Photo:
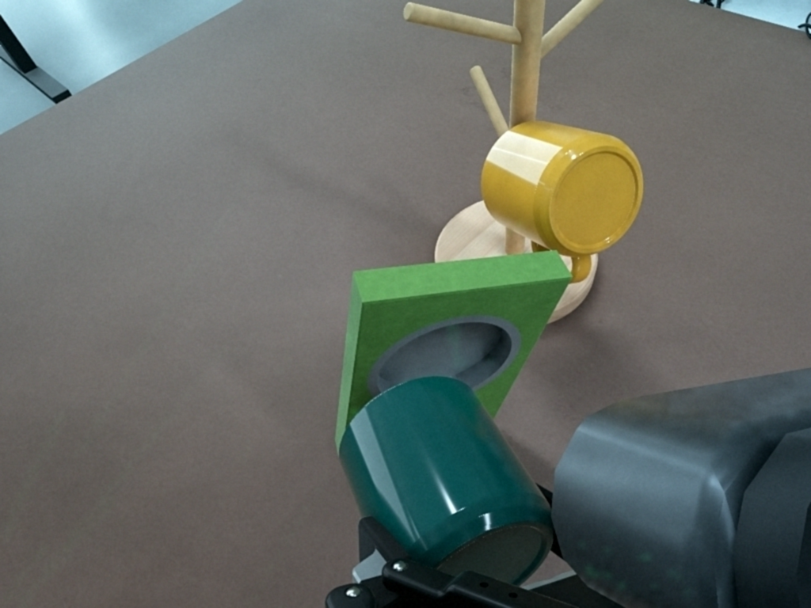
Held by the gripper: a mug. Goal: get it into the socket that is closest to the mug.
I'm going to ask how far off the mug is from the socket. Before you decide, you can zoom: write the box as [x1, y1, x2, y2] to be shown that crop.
[130, 198, 540, 608]
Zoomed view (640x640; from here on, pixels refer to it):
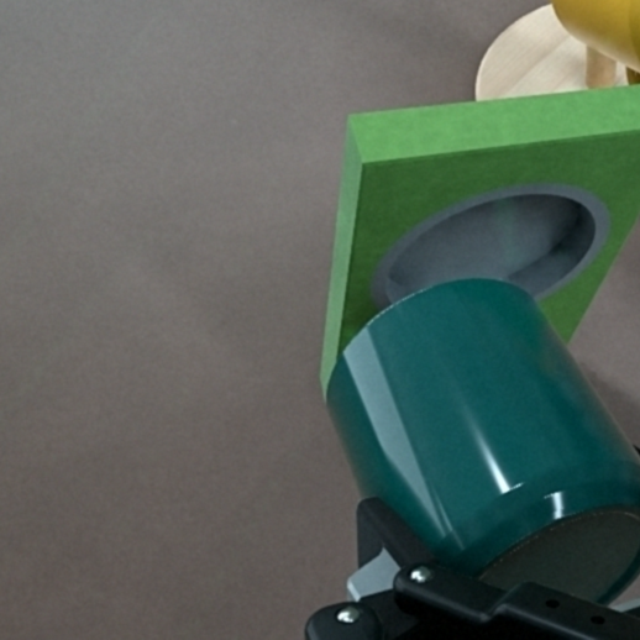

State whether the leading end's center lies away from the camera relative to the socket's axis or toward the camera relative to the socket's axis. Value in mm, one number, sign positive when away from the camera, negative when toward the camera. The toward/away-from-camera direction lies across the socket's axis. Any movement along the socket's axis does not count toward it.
-17

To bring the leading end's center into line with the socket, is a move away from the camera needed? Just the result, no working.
Yes

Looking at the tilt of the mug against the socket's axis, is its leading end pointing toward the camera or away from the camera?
Away

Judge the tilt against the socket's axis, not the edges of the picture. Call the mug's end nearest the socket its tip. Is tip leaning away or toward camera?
away

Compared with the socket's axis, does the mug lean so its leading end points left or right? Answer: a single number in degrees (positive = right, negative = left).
-9

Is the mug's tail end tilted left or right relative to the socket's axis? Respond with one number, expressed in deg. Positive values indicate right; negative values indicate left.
9

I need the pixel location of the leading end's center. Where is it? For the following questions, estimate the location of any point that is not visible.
(438, 366)

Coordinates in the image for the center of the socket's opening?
(492, 262)

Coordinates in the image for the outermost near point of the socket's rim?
(477, 204)

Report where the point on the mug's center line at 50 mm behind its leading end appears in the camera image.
(510, 504)

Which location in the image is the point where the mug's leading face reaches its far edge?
(467, 426)

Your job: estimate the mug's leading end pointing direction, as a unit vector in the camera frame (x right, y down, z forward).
[-0.37, -0.55, 0.75]

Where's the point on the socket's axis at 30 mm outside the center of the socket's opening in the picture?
(520, 337)

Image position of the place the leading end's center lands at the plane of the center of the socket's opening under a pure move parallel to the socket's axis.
(407, 265)

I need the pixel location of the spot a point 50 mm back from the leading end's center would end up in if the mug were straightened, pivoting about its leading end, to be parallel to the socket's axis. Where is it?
(489, 531)
